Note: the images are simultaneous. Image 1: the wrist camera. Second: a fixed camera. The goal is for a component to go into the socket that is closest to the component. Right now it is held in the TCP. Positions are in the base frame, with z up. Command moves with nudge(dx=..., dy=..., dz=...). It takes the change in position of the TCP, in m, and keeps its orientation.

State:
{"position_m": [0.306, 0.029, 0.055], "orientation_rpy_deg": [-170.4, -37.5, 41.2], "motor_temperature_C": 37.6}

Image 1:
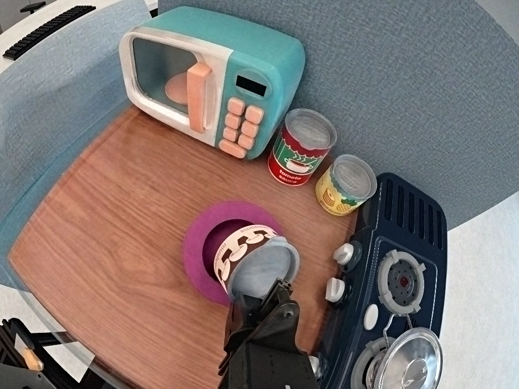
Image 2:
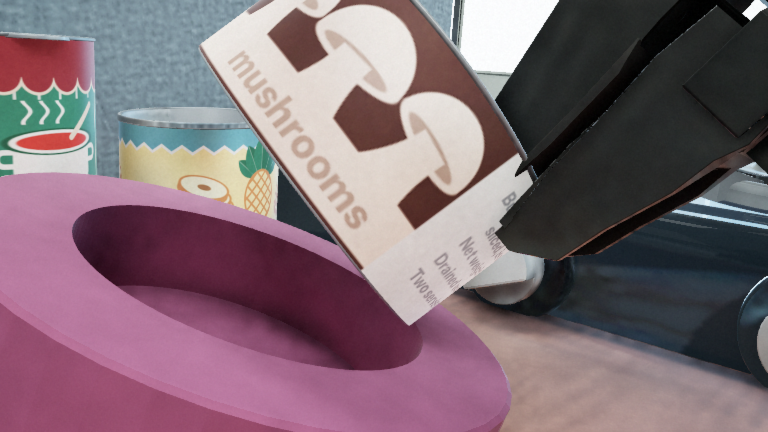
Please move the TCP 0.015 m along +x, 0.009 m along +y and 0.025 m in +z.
nudge(dx=0.015, dy=0.009, dz=0.025)
